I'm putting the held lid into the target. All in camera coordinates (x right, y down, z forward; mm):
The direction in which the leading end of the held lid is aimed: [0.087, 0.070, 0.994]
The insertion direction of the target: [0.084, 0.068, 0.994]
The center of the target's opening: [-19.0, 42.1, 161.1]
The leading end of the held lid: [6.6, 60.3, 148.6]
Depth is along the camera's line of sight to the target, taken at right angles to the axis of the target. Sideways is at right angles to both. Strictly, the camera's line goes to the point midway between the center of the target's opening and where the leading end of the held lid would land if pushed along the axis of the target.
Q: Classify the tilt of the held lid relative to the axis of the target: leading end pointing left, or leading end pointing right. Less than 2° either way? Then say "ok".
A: ok
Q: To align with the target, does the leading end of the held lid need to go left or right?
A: left
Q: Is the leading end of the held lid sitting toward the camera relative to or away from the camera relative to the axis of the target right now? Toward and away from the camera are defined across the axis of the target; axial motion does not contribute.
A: away
